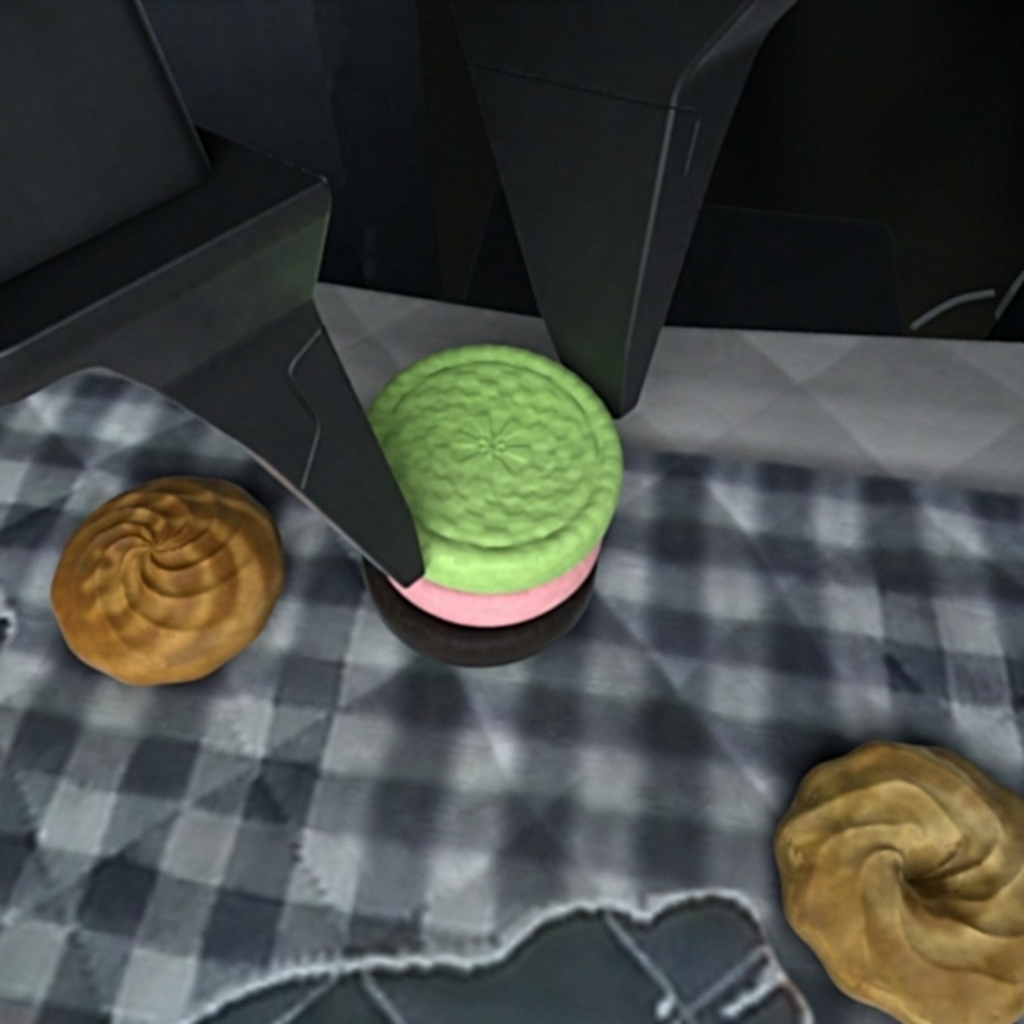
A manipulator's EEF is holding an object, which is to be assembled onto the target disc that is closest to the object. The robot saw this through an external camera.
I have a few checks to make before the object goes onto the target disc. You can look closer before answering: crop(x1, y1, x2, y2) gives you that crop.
crop(260, 310, 720, 770)
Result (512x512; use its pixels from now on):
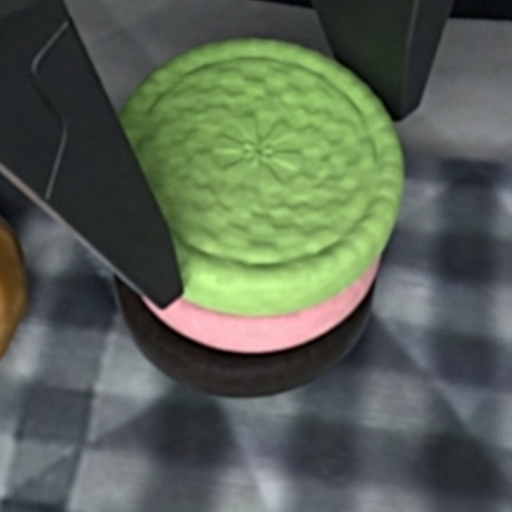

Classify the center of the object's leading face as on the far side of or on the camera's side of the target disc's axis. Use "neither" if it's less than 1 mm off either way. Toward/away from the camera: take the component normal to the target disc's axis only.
neither

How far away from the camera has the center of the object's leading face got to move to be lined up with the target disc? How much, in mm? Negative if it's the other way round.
-0.6

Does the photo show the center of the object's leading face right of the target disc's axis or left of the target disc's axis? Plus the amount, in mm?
0.2 mm right

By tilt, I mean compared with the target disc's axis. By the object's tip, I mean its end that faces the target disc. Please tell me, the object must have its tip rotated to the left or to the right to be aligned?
To the right.

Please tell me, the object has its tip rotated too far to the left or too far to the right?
Too far to the left.

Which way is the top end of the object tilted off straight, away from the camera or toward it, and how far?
Toward the camera, 4 degrees

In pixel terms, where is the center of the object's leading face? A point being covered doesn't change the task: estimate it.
x=253, y=188

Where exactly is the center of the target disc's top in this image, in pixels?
x=252, y=204

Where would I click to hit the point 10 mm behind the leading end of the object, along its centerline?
x=257, y=151

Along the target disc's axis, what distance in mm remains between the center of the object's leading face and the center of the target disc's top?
3.4 mm

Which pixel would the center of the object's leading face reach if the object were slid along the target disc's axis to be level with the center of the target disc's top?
x=254, y=201

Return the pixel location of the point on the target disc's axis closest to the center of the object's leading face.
x=252, y=192
